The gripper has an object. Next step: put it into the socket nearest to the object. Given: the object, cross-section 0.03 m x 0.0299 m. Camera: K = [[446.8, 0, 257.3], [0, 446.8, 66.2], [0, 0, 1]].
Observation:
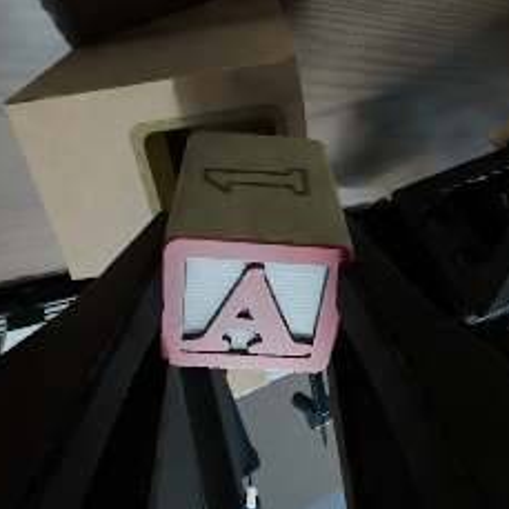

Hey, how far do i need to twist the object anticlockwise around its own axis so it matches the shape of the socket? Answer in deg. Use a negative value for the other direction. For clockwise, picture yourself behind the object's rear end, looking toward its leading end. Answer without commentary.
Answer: 15.3

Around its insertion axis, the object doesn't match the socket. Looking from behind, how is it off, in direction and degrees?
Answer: Clockwise by 15.3°

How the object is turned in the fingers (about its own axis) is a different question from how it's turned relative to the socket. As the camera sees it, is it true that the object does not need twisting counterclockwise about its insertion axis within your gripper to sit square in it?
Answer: No

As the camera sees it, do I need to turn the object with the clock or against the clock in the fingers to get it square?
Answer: against

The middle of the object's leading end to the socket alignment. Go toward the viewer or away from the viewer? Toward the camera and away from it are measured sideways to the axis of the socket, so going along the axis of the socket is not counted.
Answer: Away

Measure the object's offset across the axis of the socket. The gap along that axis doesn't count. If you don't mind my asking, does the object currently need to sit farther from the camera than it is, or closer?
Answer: farther

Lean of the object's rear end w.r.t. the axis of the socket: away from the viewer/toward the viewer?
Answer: Away

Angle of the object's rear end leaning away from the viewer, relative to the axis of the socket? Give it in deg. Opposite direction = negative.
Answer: 4.1

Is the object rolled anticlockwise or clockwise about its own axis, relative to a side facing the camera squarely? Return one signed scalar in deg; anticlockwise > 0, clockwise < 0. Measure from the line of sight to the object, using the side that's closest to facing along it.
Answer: -5.6

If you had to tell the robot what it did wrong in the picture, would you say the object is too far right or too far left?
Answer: I'd say it's too far right.

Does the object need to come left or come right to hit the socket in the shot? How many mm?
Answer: Left, 8 mm

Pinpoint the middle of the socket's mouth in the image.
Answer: [219, 181]

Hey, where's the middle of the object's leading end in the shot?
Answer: [251, 190]

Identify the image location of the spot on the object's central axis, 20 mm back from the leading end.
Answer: [252, 261]

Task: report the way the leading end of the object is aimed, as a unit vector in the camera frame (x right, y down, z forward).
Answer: [-0.01, -0.40, 0.92]

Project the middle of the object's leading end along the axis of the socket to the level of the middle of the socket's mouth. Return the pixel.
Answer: [252, 166]

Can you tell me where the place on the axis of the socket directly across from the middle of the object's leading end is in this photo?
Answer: [215, 206]
